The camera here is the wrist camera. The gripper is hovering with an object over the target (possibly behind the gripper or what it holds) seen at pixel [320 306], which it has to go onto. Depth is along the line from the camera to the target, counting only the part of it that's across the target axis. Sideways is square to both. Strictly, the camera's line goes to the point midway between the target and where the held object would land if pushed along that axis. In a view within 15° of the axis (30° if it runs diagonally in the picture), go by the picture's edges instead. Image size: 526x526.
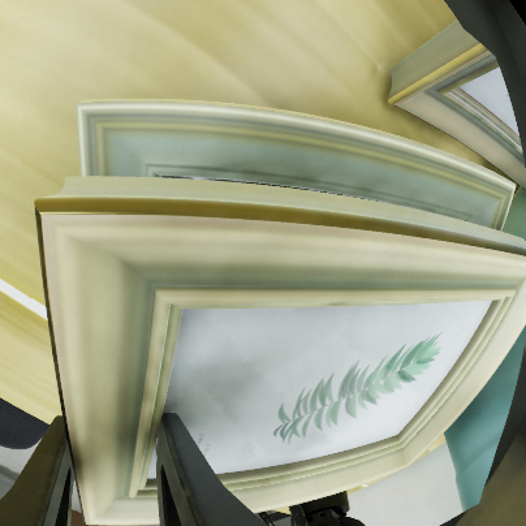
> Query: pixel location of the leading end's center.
[335, 384]

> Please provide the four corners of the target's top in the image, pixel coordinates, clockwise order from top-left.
[73, 102], [517, 184], [405, 405], [98, 396]

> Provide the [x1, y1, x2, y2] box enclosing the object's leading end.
[65, 176, 522, 482]

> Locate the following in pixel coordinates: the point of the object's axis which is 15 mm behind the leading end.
[351, 415]

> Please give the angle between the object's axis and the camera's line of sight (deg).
62

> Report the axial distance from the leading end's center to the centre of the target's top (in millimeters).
29.5

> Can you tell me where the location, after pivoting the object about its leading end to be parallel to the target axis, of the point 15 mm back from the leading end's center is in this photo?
[345, 416]

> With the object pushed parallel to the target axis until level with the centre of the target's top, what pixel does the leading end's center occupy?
[316, 332]

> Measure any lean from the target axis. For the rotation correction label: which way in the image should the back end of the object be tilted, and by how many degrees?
Left, 8°

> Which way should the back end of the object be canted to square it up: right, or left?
It should be canted left.

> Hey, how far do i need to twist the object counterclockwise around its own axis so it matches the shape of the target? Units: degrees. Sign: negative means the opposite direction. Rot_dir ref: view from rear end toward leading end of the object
2

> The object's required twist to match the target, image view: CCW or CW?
CCW

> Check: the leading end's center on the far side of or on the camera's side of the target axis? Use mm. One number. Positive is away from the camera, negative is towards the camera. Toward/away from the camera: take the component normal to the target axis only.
13.3

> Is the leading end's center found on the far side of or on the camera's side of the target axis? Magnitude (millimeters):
13.3 mm to the far side
